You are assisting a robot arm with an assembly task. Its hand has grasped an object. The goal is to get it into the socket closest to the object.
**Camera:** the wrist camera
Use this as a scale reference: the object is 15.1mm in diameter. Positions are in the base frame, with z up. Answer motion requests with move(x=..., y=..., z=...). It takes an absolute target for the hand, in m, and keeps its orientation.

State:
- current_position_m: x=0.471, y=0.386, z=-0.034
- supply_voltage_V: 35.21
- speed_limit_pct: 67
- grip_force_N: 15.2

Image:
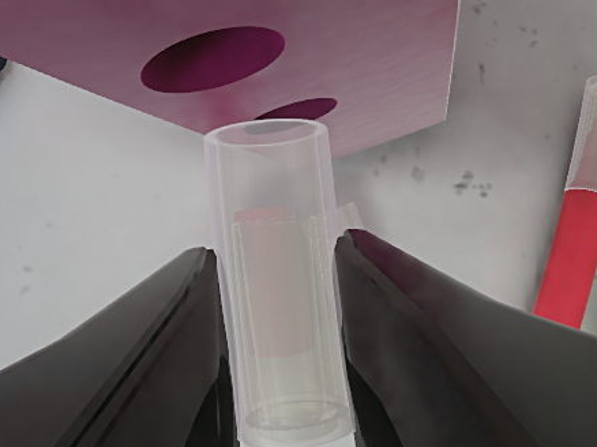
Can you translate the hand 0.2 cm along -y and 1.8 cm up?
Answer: move(x=0.471, y=0.384, z=-0.016)

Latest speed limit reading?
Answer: 67%
